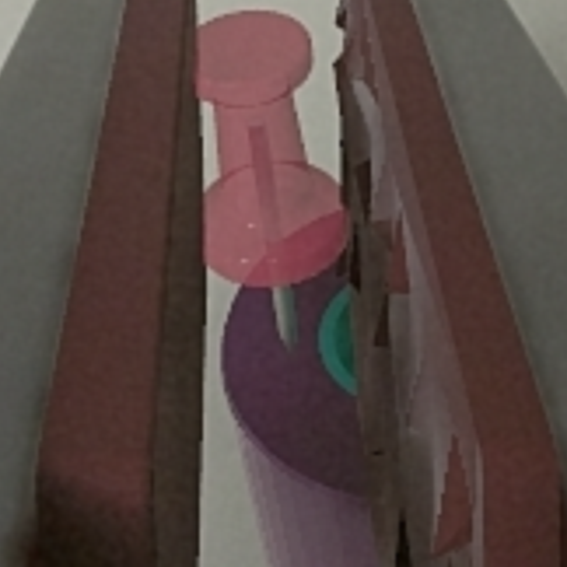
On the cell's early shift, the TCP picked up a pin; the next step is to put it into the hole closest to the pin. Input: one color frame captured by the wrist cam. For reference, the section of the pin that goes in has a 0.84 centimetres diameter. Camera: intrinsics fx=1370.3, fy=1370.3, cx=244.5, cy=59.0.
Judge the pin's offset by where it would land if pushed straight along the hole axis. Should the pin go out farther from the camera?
Yes
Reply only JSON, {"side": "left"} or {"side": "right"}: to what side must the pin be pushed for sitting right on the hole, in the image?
{"side": "right"}
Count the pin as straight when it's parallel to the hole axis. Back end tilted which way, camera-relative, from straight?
Away from the camera.
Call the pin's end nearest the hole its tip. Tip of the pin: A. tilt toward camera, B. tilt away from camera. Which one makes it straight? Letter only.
B
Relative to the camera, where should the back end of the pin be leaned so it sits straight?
Toward the camera
